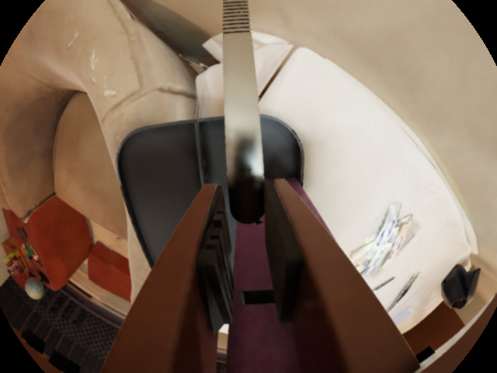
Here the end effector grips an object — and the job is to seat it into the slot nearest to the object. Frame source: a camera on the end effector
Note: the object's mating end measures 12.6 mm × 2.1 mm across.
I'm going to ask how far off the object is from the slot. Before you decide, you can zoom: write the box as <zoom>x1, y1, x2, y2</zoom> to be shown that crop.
<zoom>150, 73, 450, 373</zoom>
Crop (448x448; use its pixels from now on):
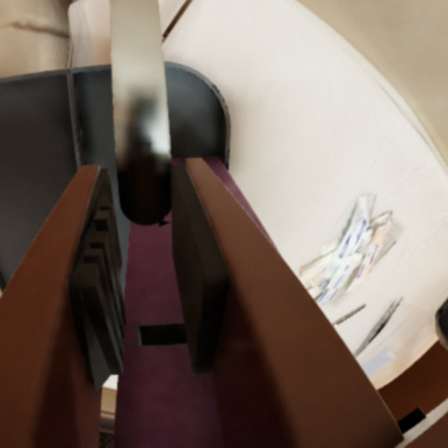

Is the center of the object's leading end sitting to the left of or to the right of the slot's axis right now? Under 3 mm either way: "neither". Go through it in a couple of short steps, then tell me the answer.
Leading end at (147, 223), slot at (172, 334)
Gap along the axis ≈ 24.7 mm
Pushed straight in, it lands at (152, 293)
Its miss has a component of 17.9 px to the left
Scale that way ≈ 3.7 px/mm
Offset = 17.9 / 3.7 = 4.8 mm
=> left

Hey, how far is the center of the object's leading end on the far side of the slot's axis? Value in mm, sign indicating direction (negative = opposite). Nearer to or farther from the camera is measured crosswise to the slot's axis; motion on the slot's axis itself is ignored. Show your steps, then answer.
Leading end at (147, 223), slot at (172, 334)
Gap along the axis ≈ 24.7 mm
Pushed straight in, it lands at (152, 293)
Its miss has a component of 41.5 px further from the camera
Scale that way ≈ 2.76 px/mm
Offset = 41.5 / 2.76 = 15.0 mm
=> 15.0

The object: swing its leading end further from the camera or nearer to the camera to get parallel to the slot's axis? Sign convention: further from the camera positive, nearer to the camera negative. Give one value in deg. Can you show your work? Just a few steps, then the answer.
If it were straight, the object would be seen about 57° from end-on
It's seen about 69° from end-on
Its tail end leans 69 - 57 = 12° further from the camera, so its leading end points nearer to the camera
=> 12

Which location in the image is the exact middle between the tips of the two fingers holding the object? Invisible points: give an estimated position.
(145, 214)

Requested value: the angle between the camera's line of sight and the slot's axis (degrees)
34°

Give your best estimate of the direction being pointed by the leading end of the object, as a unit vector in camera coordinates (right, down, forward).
[0.06, 0.98, 0.18]

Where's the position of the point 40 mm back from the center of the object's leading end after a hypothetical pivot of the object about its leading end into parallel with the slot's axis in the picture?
(135, 49)

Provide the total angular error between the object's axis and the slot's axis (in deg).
12°
